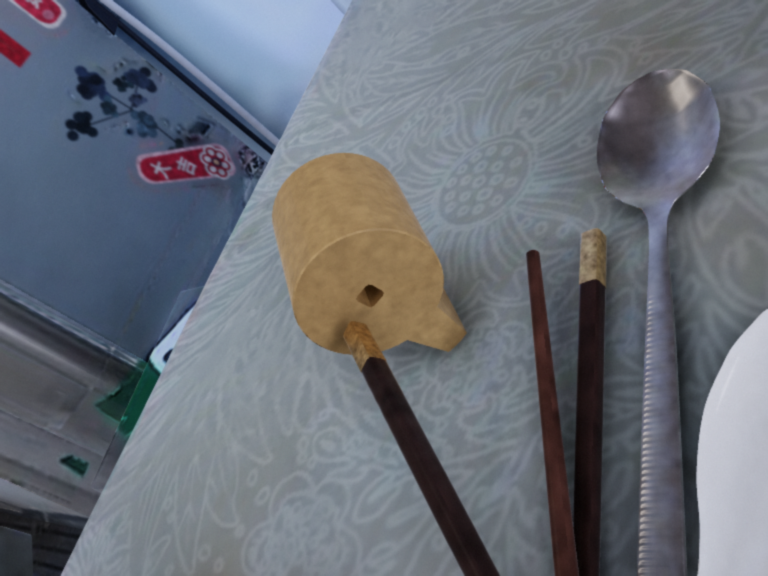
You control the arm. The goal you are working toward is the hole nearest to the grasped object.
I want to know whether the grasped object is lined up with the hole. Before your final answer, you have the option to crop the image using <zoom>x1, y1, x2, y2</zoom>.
<zoom>320, 280, 450, 410</zoom>
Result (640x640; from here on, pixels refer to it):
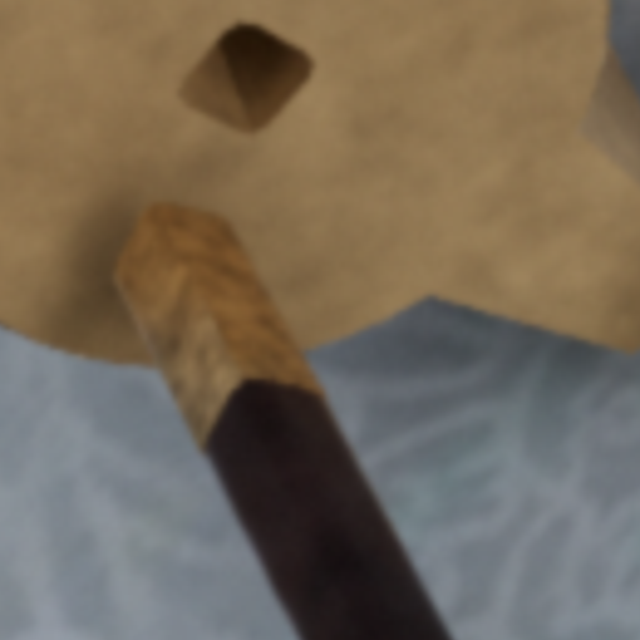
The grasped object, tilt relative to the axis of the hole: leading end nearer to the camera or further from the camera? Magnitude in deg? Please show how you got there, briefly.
Leading end at [169, 243]
30 mm back along its center line: [303, 501]
If it were straight, that would be at [269, 541]
The difference has a component of 23.2 px nearer to the camera
At about 11.53 px/mm, that's 23.2 / 11.53 = 2.0 mm
Its rear end leans asin(2.0 / 30) = 4° that way, so its leading end points further from the camera
Answer: 4 deg further
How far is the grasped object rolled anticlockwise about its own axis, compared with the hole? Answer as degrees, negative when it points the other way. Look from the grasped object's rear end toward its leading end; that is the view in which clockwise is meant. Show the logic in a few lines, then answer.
Across its leading end, its midline runs from [148, 285] to [190, 201]
Matched to the hole, that would run from [139, 282] to [199, 204]
So it's rolled about 12° anticlockwise
Answer: 12
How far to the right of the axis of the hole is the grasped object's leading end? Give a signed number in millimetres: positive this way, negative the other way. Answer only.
-8.8
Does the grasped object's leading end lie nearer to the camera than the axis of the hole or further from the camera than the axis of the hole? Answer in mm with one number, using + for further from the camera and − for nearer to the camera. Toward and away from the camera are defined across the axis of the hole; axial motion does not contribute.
6.0
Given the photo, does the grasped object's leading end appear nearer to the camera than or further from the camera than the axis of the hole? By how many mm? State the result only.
6.0 mm further
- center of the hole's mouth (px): [246, 79]
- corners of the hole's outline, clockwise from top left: [238, 15], [323, 62], [254, 140], [169, 95]
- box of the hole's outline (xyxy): [169, 15, 323, 140]
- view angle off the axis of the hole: 38 deg
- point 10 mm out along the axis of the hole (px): [280, 166]
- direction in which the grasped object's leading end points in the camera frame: [-0.31, -0.49, 0.82]
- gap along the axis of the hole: 6.5 mm
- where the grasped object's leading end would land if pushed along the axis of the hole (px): [149, 185]
